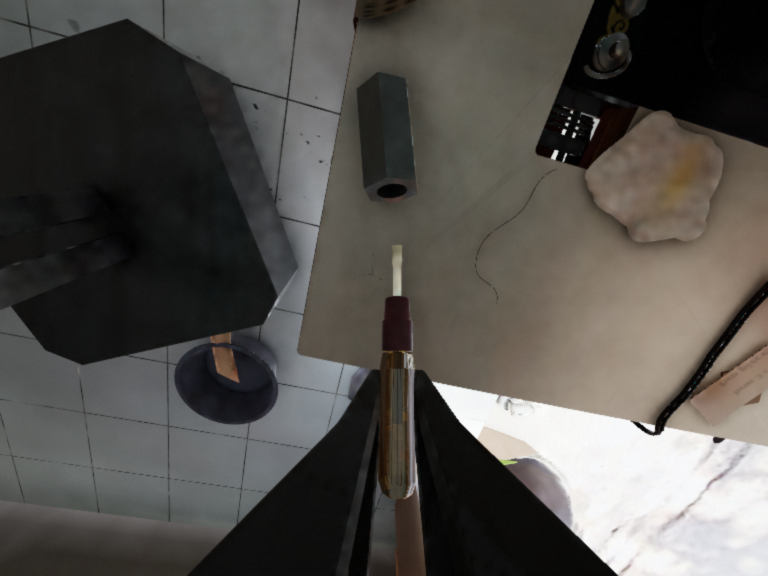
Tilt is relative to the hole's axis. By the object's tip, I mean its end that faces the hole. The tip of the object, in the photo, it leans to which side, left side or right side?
right

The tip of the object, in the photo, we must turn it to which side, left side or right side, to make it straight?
left

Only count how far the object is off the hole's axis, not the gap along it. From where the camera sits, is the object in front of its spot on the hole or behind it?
behind

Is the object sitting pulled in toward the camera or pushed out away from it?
Pushed out away from the camera, 4.4 mm.

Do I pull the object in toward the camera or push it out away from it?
Pull it in toward the camera, 4.4 mm.

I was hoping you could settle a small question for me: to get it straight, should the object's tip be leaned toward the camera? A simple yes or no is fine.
Yes

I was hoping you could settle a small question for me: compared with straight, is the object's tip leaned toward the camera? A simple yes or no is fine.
No

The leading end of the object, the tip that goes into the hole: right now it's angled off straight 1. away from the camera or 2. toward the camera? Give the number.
1
